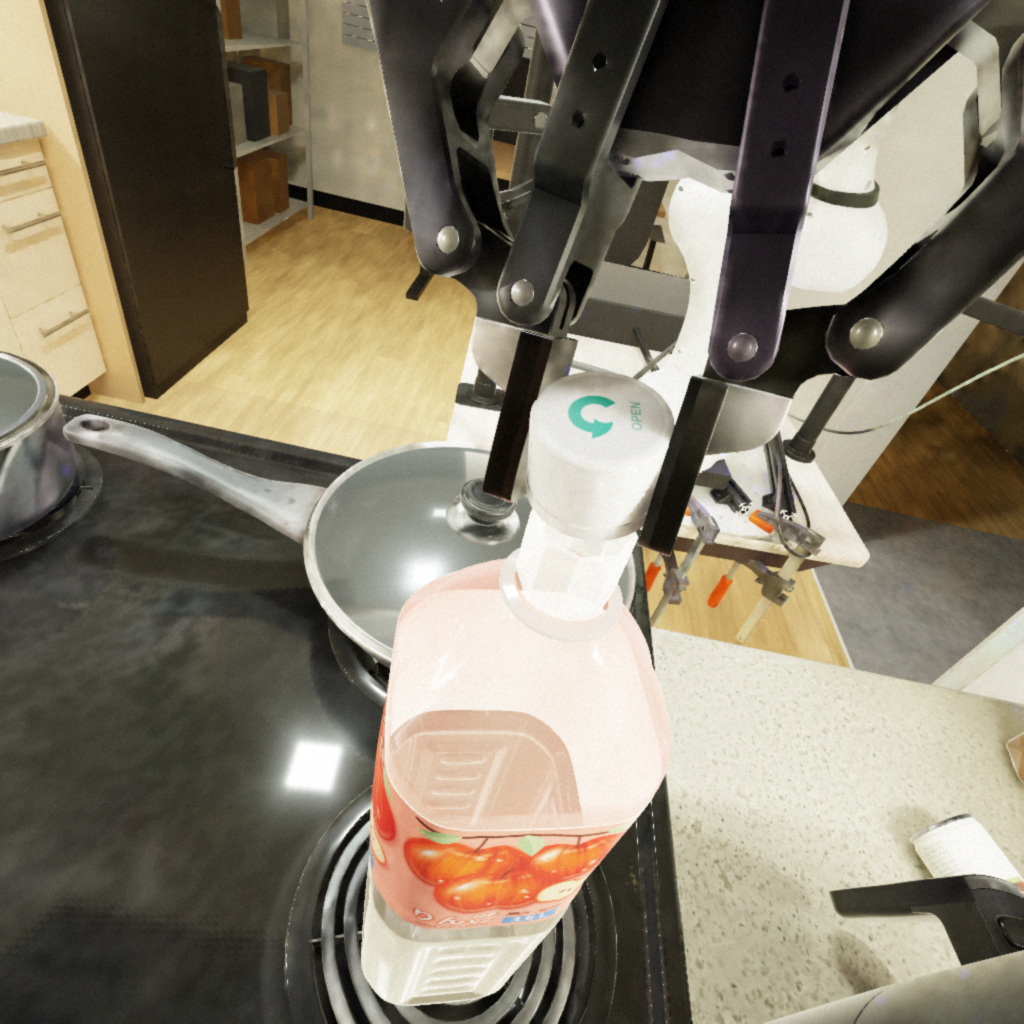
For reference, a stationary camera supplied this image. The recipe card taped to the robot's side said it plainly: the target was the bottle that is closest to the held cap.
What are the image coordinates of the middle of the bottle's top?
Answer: (584, 522)
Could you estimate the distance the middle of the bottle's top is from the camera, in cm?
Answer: 13.9 cm
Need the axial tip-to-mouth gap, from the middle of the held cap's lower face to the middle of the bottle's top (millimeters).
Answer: 6.5
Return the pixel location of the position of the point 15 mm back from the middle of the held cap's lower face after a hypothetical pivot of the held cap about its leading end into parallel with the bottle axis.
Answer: (610, 435)
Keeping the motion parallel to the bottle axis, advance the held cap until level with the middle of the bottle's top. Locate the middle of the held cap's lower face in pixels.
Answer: (584, 508)
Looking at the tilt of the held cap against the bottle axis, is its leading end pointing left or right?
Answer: right
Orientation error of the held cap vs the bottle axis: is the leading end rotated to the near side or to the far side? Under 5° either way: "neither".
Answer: far side
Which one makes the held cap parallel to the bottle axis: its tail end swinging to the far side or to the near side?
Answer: far side
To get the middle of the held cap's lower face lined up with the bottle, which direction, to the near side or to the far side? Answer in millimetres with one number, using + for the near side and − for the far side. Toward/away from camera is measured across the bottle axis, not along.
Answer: 5.4
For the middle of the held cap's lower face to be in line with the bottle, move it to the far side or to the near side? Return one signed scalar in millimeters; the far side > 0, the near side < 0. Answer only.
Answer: -5.4
